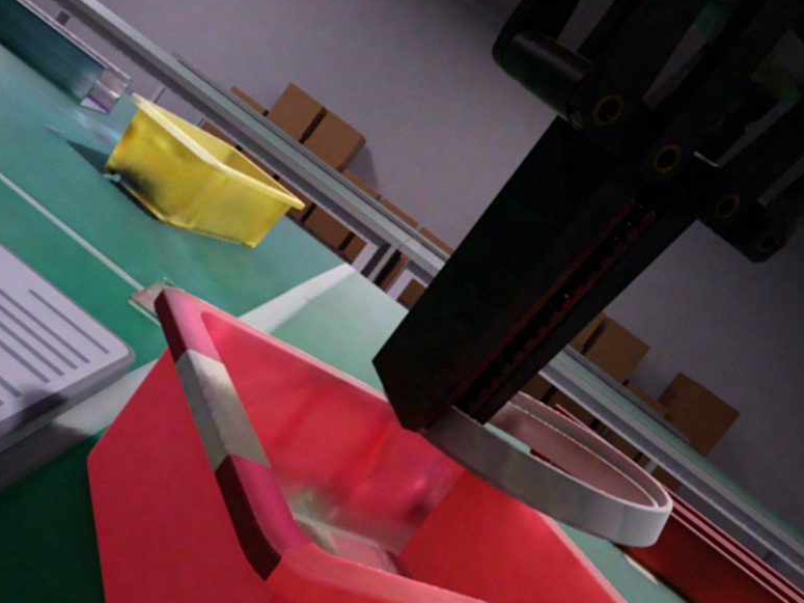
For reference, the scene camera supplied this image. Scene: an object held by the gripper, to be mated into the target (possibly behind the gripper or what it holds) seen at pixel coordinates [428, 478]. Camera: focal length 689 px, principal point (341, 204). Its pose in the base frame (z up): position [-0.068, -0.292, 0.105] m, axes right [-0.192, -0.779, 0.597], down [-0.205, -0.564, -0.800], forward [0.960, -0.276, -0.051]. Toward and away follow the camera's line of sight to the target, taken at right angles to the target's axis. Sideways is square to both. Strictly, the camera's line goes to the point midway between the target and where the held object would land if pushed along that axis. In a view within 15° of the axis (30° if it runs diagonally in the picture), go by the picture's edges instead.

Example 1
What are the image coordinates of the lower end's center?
(504, 459)
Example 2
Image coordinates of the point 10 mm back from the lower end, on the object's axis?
(520, 426)
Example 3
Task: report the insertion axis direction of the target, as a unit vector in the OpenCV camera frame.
[-0.60, 0.80, 0.05]
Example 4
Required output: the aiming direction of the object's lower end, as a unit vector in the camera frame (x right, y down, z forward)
[-0.44, 0.90, 0.00]
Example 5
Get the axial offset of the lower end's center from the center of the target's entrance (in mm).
15.7
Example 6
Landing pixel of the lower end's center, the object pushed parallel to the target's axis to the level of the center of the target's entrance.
(469, 504)
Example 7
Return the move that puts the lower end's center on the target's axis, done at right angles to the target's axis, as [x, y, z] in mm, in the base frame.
[0.5, 14.7, 0.0]
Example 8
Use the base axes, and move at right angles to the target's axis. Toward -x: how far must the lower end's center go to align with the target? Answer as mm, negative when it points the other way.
-0.5
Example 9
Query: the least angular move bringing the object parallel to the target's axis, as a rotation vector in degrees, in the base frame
[9, -6, 0]
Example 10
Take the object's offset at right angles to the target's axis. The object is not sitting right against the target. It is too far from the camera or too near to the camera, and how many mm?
Too far from the camera, by 8.5 mm.
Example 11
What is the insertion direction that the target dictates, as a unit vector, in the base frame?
[0.00, 0.00, -1.00]
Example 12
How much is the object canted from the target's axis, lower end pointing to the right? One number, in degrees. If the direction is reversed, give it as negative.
+11
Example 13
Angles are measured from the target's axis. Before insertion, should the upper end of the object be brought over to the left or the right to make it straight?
right
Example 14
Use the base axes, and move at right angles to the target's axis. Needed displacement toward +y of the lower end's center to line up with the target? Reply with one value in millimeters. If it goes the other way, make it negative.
+14.7
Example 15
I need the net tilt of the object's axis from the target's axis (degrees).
11
